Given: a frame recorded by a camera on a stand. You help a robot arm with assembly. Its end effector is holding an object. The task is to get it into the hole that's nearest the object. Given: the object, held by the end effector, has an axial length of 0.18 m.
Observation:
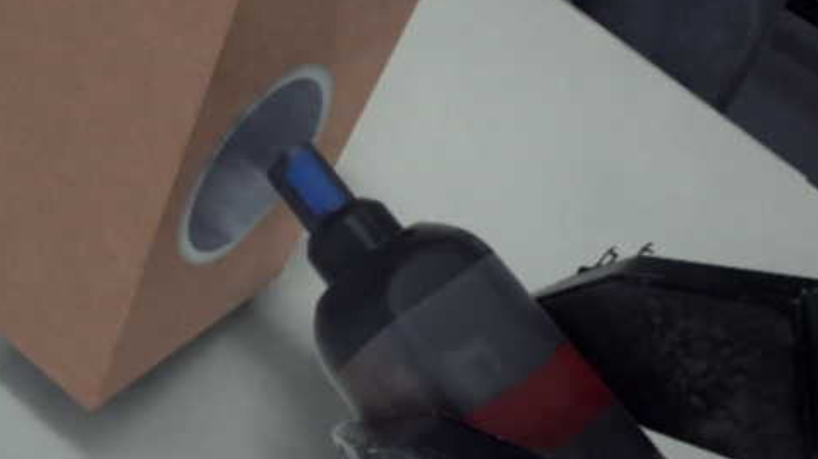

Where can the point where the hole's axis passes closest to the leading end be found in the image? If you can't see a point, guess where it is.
(271, 178)
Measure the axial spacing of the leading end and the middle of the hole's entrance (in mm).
3 mm
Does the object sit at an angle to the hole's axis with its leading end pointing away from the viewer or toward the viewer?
away
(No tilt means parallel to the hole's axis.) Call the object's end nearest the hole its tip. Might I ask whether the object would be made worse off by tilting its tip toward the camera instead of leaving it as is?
No
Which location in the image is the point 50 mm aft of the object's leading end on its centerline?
(466, 387)
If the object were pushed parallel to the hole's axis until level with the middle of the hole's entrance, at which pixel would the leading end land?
(276, 150)
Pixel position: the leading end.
(289, 160)
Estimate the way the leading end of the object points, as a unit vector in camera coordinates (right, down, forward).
[-0.59, -0.78, 0.21]
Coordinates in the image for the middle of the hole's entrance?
(258, 168)
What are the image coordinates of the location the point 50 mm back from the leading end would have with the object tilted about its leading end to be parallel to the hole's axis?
(522, 330)
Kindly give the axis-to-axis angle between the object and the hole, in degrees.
15 deg
